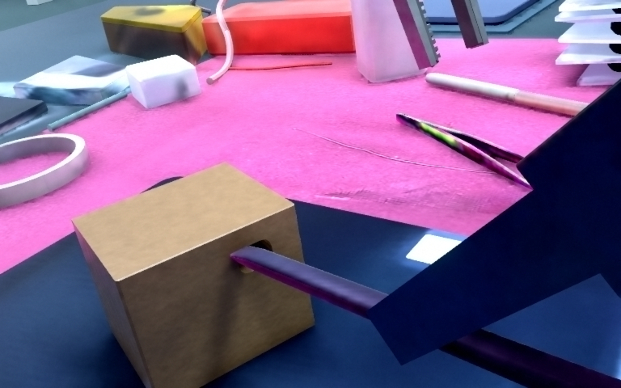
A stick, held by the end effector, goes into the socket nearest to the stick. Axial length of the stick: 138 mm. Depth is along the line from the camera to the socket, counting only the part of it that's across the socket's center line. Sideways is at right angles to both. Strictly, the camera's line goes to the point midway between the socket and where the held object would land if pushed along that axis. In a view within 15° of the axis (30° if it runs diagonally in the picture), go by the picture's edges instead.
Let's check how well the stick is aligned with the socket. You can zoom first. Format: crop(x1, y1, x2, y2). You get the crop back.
crop(140, 180, 280, 320)
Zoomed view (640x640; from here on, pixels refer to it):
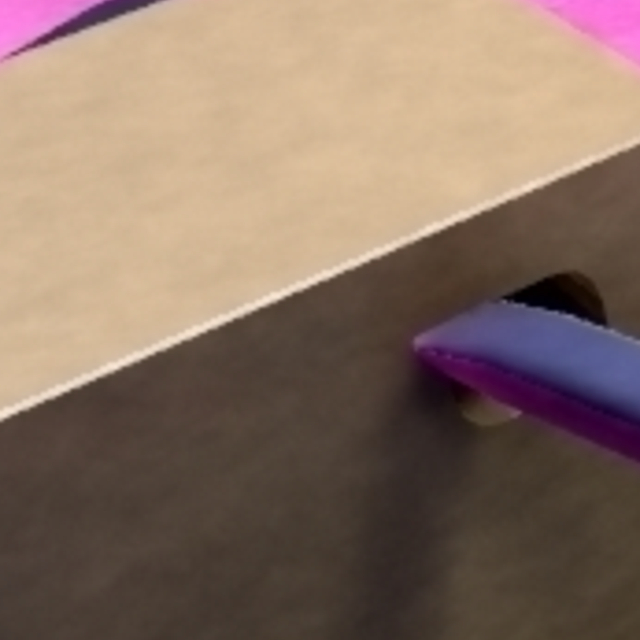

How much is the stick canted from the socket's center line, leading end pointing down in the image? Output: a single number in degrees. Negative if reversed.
+10

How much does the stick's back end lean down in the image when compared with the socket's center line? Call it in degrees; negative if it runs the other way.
-10

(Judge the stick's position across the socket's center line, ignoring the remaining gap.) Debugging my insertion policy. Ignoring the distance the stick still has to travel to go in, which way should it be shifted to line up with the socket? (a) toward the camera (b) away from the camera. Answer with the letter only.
b

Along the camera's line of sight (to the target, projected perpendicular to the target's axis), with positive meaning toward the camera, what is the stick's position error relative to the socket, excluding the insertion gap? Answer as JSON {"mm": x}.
{"mm": 7}
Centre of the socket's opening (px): (529, 348)
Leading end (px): (450, 325)
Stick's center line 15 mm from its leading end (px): (572, 373)
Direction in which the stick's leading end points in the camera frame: [-0.60, -0.12, 0.79]

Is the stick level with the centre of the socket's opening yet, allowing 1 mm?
Yes
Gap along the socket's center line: 0 mm
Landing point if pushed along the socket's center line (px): (447, 322)
